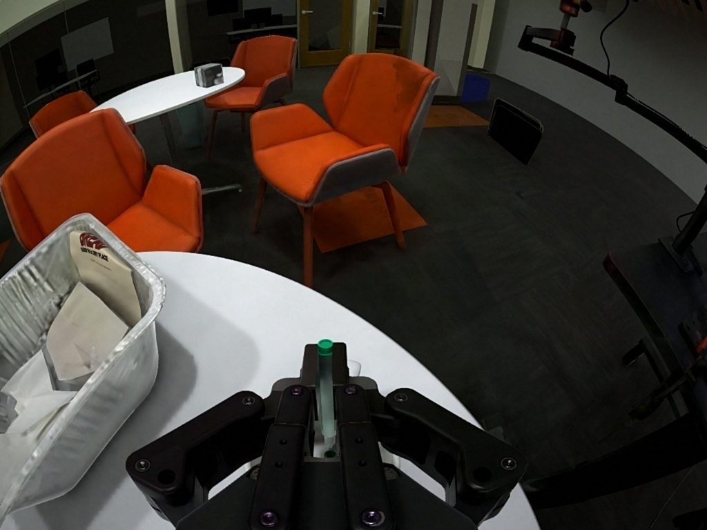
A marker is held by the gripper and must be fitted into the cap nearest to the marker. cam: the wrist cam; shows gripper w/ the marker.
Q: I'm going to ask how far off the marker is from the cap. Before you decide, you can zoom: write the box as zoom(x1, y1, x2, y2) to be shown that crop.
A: zoom(280, 380, 380, 480)
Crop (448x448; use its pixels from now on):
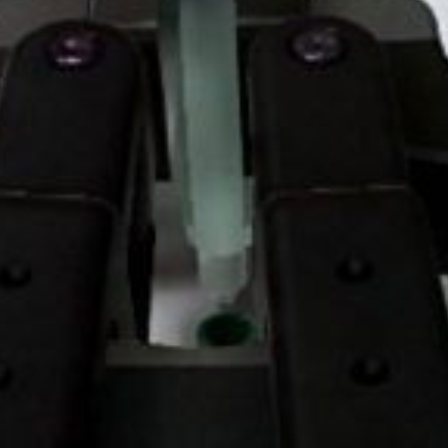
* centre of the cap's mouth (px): (227, 332)
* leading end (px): (224, 307)
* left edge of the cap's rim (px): (204, 333)
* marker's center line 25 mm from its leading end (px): (219, 216)
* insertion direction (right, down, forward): [-0.01, 0.97, 0.25]
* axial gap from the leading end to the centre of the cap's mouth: 9 mm
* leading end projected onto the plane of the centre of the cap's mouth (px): (226, 342)
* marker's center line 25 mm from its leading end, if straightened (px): (219, 198)
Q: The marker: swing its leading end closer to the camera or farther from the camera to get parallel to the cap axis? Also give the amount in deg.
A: 8° closer
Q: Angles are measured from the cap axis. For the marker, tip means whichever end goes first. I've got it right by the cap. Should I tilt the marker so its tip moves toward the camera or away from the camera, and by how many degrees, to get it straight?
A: Tip toward the camera, 8°
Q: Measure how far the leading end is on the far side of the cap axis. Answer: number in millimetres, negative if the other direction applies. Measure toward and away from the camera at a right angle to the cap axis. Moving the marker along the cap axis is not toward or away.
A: -2
